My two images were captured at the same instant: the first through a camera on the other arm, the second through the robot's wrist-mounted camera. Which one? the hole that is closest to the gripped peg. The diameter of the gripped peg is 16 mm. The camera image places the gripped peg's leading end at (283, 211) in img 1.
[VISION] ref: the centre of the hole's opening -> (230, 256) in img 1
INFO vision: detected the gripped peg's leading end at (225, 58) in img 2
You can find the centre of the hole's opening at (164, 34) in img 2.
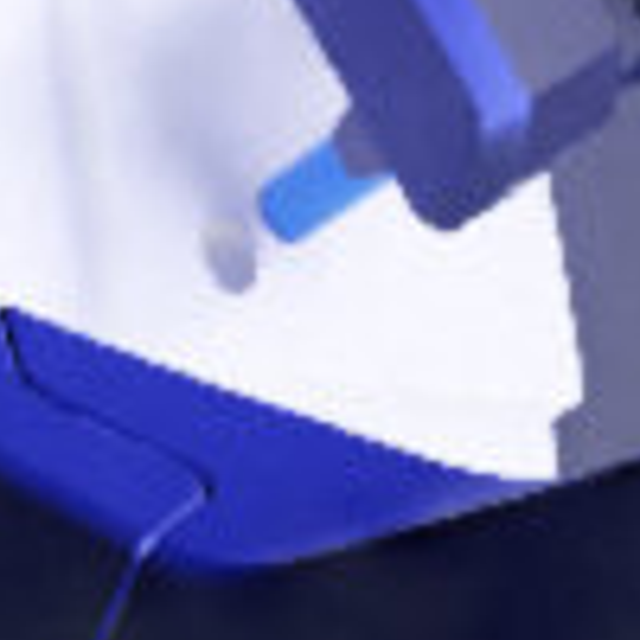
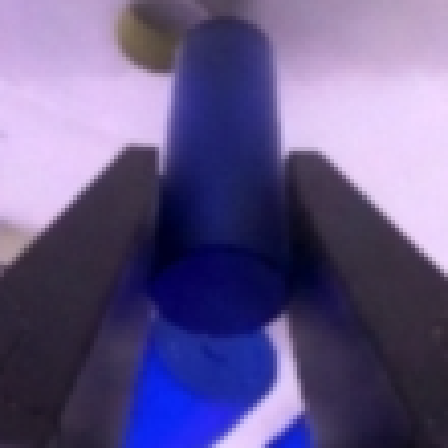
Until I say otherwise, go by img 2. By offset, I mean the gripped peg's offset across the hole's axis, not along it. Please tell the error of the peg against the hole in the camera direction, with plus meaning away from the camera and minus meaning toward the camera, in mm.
-2.7 mm
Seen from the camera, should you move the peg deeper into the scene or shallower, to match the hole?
Deeper
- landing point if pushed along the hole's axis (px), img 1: (253, 231)
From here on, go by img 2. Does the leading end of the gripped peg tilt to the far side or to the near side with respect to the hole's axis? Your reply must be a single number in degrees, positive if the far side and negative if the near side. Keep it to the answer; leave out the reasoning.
0
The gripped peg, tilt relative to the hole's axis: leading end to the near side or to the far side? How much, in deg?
0°
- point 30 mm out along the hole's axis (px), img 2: (150, 143)
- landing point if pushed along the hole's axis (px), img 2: (225, 25)
